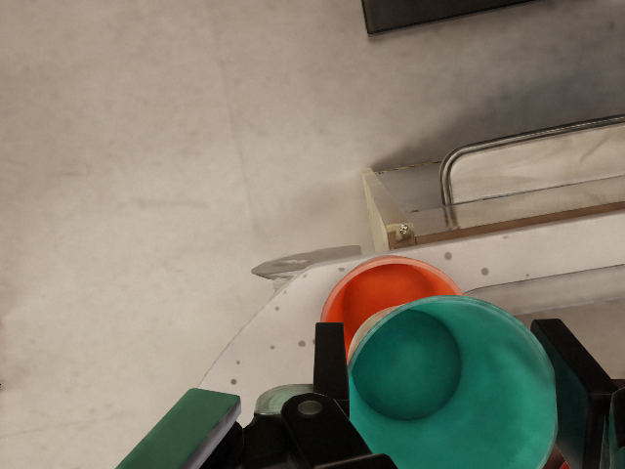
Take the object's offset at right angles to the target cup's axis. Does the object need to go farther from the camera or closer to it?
Farther from the camera, by 2.7 mm.
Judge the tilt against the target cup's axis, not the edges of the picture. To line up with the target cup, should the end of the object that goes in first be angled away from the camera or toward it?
toward
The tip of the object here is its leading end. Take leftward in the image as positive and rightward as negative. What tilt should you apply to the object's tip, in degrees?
-7°
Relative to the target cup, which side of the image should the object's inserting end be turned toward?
Right
